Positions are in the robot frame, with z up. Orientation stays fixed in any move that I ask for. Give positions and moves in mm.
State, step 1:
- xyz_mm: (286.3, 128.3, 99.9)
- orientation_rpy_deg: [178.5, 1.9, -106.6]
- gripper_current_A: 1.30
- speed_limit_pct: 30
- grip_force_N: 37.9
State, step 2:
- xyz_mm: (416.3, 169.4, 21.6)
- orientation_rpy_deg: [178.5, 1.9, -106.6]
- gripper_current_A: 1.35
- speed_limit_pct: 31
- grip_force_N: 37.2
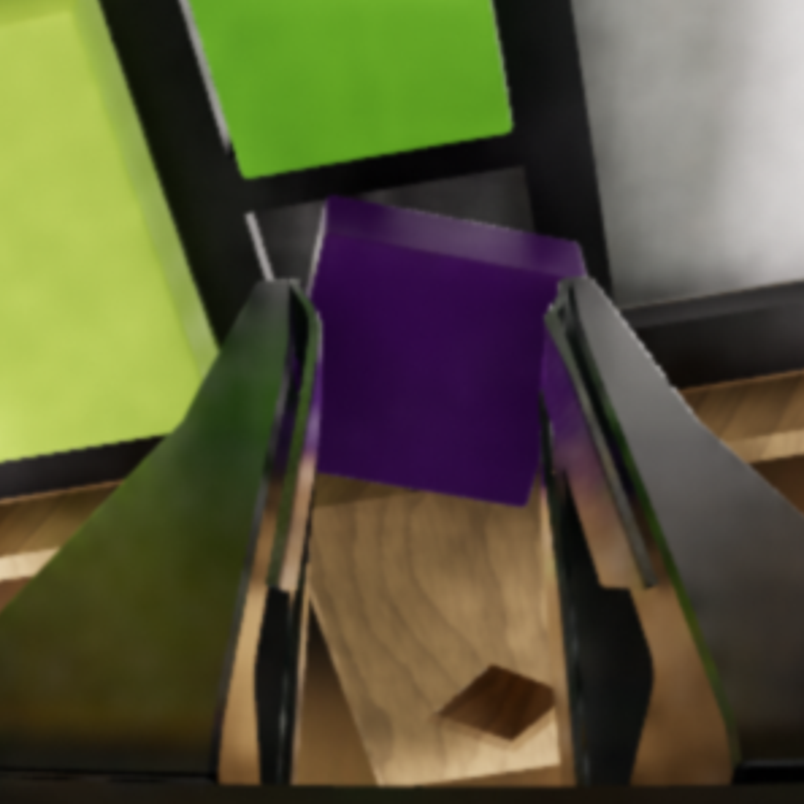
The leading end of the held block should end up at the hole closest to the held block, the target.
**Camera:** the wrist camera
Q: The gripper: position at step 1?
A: (286.3, 128.3, 99.9)
